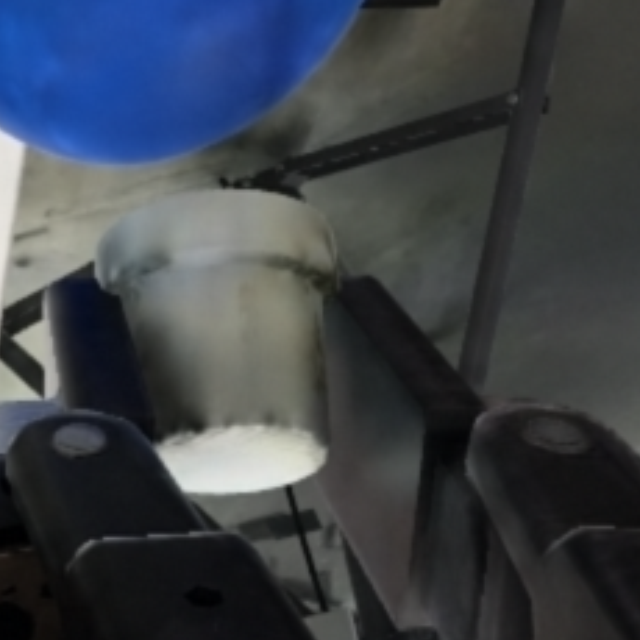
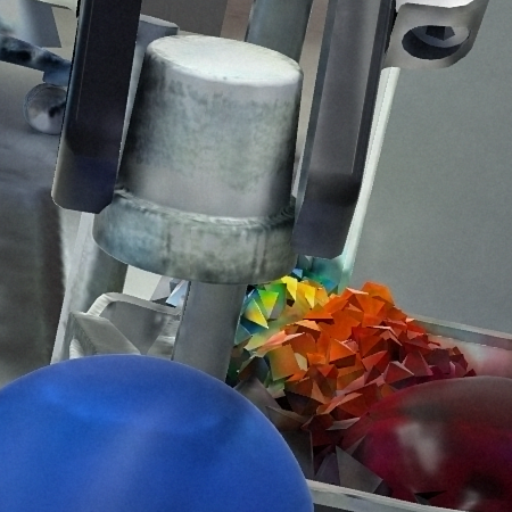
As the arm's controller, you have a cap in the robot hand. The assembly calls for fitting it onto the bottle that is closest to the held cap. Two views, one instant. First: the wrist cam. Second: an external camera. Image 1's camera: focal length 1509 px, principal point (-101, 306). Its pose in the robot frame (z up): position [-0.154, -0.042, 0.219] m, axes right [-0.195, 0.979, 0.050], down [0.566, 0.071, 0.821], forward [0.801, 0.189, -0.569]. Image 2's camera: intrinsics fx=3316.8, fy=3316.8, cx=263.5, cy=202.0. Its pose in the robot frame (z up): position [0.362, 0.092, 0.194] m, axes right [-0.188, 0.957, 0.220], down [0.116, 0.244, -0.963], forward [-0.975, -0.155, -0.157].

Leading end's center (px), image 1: (212, 248)
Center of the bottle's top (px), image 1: (187, 109)
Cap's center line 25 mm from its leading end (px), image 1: (232, 464)
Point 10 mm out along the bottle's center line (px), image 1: (202, 178)
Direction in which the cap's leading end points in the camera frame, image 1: [0.01, -0.89, 0.45]
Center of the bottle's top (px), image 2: (159, 363)
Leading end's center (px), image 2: (193, 250)
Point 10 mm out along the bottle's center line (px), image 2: (177, 287)
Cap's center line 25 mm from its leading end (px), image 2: (225, 55)
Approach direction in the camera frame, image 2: [-0.22, 0.96, 0.16]
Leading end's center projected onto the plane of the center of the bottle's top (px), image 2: (165, 373)
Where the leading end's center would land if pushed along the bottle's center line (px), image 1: (188, 137)
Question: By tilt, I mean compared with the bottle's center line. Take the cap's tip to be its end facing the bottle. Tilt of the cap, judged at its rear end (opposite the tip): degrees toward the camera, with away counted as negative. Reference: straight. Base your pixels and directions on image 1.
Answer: -6.4°
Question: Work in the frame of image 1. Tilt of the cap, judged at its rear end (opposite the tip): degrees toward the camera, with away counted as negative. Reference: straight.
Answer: -6.4°
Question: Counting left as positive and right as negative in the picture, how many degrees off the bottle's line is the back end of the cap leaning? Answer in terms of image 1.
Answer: 5.5°
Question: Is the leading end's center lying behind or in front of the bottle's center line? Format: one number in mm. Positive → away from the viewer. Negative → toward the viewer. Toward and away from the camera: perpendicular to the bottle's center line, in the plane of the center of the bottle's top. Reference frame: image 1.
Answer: 5
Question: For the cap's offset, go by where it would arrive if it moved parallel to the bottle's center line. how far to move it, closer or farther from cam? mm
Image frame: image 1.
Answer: closer, 5 mm
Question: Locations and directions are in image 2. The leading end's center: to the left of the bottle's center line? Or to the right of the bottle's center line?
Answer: Right
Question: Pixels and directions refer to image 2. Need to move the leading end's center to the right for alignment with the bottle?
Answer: No
